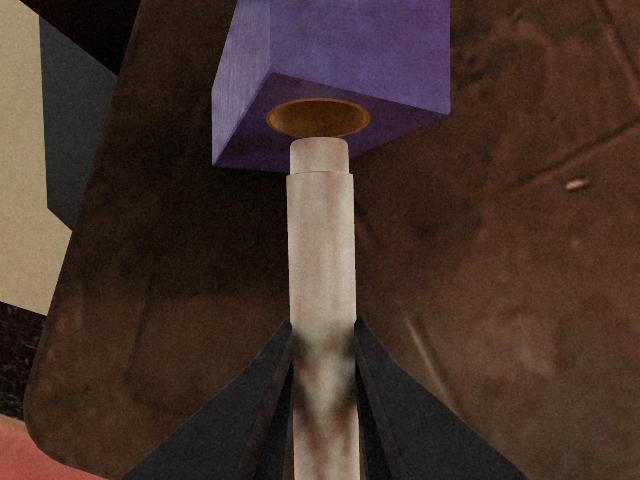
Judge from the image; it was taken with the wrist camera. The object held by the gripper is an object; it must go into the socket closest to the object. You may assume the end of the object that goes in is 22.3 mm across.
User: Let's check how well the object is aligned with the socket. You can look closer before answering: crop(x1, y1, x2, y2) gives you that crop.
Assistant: crop(150, 70, 510, 430)
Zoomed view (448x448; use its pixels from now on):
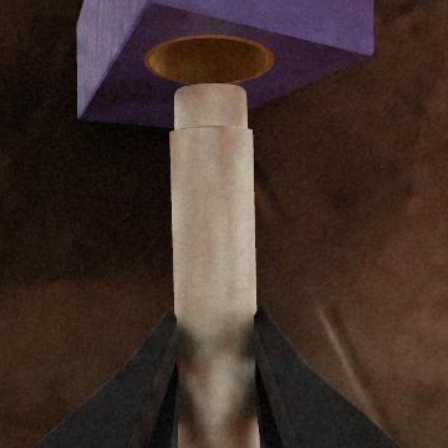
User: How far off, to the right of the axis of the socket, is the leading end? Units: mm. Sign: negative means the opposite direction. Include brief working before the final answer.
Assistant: Leading end at (210, 91), socket at (209, 64)
Gap along the axis ≈ 3.6 mm
Pushed straight in, it lands at (210, 77)
Its miss has a component of 0.8 px to the right
Scale that way ≈ 3.98 px/mm
Offset = 0.8 / 3.98 = 0.2 mm
Final answer: 0.2
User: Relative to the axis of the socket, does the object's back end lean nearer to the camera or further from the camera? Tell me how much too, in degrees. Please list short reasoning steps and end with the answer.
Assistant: Leading end at (210, 91)
50 mm back along its center line: (214, 276)
If it were straight, that would be at (211, 280)
The difference has a component of 3.2 px further from the camera
At about 0.68 px/mm, that's 3.2 / 0.68 = 4.7 mm
Its back end leans asin(4.7 / 50) = 5° that way, so its leading end points nearer to the camera
Final answer: 5 degrees further
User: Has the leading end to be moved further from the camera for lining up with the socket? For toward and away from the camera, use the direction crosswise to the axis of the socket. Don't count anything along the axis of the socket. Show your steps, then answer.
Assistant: Leading end at (210, 91), socket at (209, 64)
Gap along the axis ≈ 3.6 mm
Pushed straight in, it lands at (210, 77)
Its miss has a component of 13.1 px further from the camera
Scale that way ≈ 1.45 px/mm
Offset = 13.1 / 1.45 = 9.0 mm
Final answer: No
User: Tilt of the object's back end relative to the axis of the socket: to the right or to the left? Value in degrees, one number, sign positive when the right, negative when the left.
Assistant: 1
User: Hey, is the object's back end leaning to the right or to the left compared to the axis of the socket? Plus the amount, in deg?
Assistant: 1 degree right
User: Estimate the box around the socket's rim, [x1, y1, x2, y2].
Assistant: [149, 38, 268, 83]
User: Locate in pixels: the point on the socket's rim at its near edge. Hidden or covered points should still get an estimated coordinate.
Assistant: (208, 37)
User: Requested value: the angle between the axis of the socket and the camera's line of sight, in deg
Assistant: 69
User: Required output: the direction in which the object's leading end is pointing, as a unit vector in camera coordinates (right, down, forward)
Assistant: [-0.02, -0.99, -0.10]
